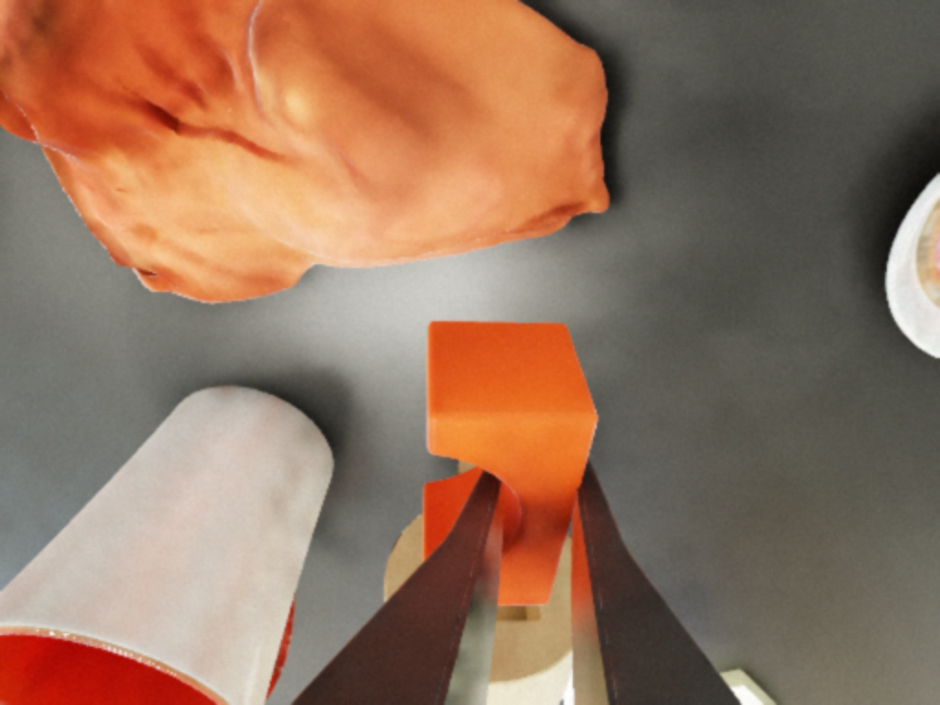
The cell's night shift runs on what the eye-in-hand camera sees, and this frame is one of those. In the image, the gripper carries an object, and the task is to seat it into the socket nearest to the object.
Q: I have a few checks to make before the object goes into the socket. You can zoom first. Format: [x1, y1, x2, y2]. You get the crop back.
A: [200, 175, 730, 705]
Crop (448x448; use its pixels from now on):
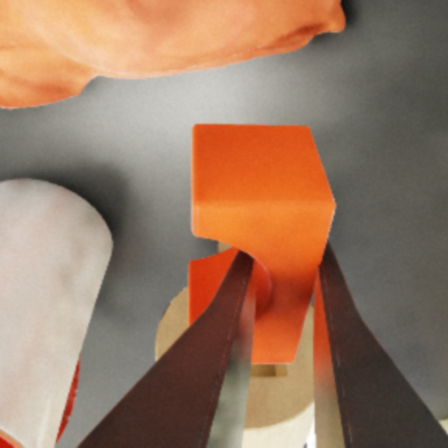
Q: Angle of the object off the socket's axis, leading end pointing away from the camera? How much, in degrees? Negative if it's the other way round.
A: 0
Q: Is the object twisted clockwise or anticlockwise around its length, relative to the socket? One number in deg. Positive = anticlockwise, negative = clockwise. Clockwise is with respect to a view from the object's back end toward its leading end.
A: 1
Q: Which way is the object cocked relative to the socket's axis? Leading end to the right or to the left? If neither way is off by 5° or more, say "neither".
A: neither
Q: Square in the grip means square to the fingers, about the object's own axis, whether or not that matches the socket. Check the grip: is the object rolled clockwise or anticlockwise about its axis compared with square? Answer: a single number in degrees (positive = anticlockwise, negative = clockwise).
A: 11
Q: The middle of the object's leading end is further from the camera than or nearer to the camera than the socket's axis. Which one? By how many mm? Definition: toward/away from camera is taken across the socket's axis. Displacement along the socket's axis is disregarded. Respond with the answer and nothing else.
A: Nearer, 22.6 mm
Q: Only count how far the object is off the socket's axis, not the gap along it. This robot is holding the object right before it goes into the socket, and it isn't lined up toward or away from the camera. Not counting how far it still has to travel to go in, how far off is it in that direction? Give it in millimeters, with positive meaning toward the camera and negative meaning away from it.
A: +22.6 mm
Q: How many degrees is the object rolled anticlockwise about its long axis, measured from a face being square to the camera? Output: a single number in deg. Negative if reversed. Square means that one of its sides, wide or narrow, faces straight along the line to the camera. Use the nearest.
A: 11
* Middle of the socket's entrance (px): [243, 338]
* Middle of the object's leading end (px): [237, 318]
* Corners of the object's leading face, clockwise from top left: [188, 279], [279, 278], [295, 364], [188, 367]
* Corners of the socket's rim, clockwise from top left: [203, 305], [277, 304], [288, 376], [203, 377]
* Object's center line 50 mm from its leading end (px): [254, 192]
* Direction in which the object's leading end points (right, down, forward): [-0.06, 0.80, 0.60]
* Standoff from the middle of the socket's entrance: 45.1 mm
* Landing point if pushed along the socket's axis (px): [229, 395]
